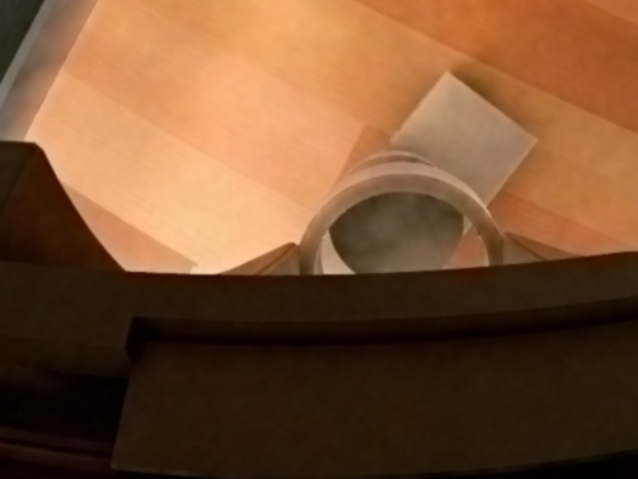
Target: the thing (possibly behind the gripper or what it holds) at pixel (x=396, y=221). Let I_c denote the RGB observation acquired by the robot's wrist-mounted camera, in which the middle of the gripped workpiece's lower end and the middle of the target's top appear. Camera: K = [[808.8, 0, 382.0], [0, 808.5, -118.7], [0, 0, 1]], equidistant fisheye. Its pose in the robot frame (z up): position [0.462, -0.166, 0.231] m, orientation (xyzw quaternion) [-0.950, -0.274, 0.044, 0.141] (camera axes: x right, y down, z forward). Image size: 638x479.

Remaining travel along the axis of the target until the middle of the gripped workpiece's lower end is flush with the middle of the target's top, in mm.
Hard to tell from nearly end-on: probably 0 to 15 mm. A side view would help.
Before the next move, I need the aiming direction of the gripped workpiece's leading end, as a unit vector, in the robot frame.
[-0.05, 0.09, -0.99]
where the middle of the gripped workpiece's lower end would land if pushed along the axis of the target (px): (400, 252)
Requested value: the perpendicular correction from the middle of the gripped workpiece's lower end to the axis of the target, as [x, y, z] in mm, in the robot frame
[-4.4, 5.2, 0.0]
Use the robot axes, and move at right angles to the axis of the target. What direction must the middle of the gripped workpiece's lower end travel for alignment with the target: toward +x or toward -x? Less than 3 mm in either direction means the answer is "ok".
-x
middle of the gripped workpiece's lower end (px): (401, 254)
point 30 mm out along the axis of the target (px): (398, 242)
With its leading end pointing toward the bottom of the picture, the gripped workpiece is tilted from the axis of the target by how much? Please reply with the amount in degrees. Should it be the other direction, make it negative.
-5.8
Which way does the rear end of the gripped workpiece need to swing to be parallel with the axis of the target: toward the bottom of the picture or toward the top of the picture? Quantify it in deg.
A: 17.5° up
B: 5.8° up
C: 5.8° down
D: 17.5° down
B
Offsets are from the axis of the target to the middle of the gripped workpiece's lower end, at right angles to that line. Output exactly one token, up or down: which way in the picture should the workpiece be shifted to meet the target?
up
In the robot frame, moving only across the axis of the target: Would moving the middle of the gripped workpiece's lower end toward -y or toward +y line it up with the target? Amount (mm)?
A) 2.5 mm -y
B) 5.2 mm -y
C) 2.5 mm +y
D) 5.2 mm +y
D
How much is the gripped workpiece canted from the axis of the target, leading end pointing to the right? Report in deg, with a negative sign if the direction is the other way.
+0.3
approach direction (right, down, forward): [0.01, 0.29, 0.96]
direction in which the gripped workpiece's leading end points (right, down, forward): [0.01, 0.20, 0.98]
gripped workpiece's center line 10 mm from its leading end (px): (401, 267)
